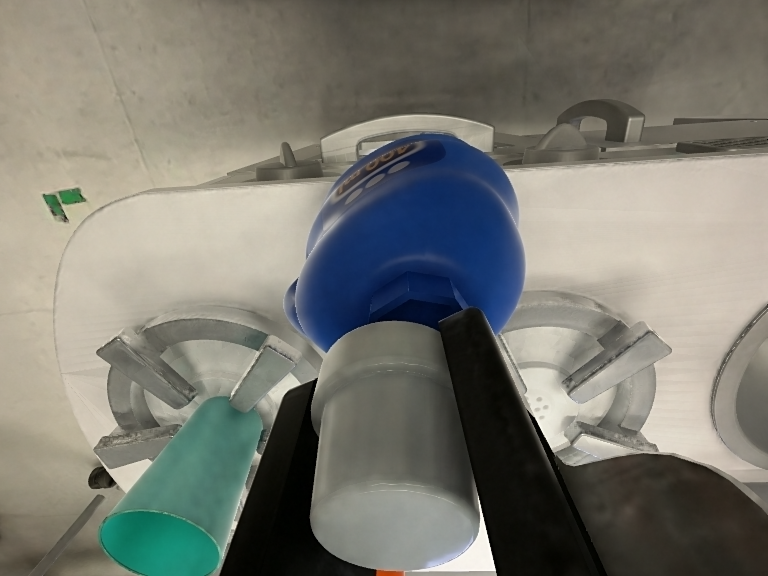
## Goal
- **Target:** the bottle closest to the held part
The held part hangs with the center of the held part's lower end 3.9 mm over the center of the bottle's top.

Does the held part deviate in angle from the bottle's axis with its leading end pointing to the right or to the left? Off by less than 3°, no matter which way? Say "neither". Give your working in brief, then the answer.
Leading end at (395,379)
20 mm back along its center line: (393,501)
If it were straight, that would be at (395,491)
The difference has a component of 2.6 px to the left
At about 8.42 px/mm, that's 2.6 / 8.42 = 0.3 mm
Its back end leans asin(0.3 / 20) = 1° that way, so its leading end points to the right
Answer: neither
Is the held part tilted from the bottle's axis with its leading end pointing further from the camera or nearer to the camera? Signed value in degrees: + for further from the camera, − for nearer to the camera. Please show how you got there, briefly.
If it were straight, the held part would be seen about 39° from end-on
It's seen about 45° from end-on
Its back end leans 45 - 39 = 6° further from the camera, so its leading end points nearer to the camera
Answer: -6
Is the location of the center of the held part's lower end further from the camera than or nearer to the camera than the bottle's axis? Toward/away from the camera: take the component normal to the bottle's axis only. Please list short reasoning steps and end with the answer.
Leading end at (395,379), bottle at (420,342)
Gap along the axis ≈ 3.9 mm
Pushed straight on, it lands at (395,365)
Its miss has a component of 22.4 px further from the camera
Scale that way ≈ 4.76 px/mm
Offset = 22.4 / 4.76 = 4.7 mm
Answer: Further
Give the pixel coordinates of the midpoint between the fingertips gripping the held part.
(403,387)
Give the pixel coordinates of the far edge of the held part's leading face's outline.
(399,429)
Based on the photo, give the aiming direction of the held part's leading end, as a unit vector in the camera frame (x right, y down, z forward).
[0.04, -0.51, 0.86]
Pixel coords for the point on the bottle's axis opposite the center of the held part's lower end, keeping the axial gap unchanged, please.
(421,355)
